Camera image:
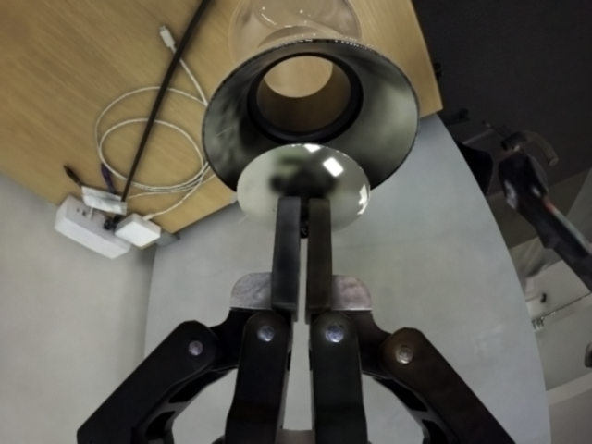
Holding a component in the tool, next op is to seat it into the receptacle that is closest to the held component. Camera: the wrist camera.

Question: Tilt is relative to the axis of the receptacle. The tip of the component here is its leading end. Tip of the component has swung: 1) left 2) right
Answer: 2
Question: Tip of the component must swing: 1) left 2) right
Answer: 1
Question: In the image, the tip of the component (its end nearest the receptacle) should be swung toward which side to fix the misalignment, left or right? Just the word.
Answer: left
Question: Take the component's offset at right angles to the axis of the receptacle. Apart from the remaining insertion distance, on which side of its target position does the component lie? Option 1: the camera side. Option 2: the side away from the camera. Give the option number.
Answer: 2
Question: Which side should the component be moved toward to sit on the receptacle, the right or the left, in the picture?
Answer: right
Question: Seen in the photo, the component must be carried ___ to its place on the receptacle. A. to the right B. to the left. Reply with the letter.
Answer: A
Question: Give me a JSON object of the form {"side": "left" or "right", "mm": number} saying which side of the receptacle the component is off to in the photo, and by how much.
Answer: {"side": "left", "mm": 7.2}
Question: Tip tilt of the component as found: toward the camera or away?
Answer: As found, the tip is tilted 7° away from the camera.
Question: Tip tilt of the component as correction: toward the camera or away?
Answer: As correction, the tip should be tilted 7° toward the camera.
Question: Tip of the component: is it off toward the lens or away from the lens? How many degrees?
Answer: Away from the lens, 7°
